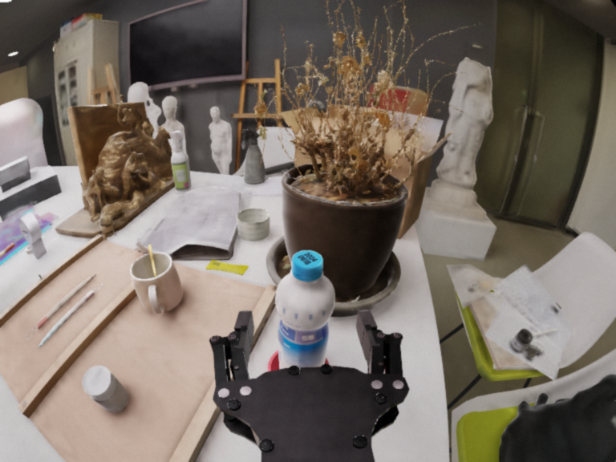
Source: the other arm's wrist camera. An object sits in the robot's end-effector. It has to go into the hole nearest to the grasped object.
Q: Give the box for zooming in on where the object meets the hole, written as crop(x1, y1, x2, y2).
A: crop(0, 180, 100, 280)
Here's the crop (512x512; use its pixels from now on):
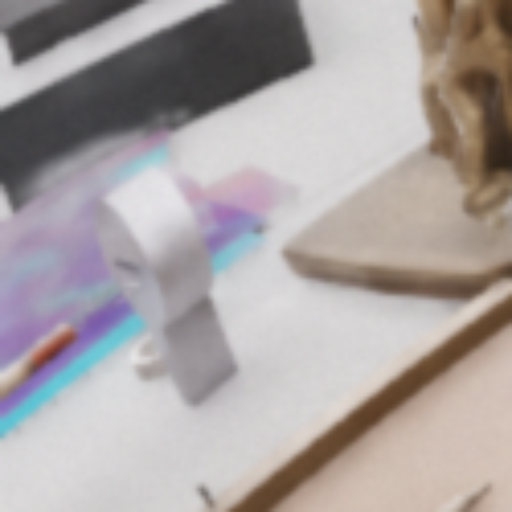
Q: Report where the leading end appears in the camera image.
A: (130, 284)
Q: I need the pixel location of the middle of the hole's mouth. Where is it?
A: (127, 266)
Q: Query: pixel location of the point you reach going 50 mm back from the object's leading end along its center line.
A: (69, 333)
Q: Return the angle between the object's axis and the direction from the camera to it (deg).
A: 73.4°
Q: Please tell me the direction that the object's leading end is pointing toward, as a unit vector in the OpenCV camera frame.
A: [0.14, -0.51, 0.85]
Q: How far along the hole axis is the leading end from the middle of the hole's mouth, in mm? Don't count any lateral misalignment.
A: Can't tell exactly from this far: probably 0 to 72 mm. A closer look would settle it.
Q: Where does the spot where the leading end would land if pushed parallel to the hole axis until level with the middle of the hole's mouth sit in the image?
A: (133, 281)
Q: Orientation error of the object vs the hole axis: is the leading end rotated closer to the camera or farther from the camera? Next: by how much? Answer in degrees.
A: Closer, 0.2°
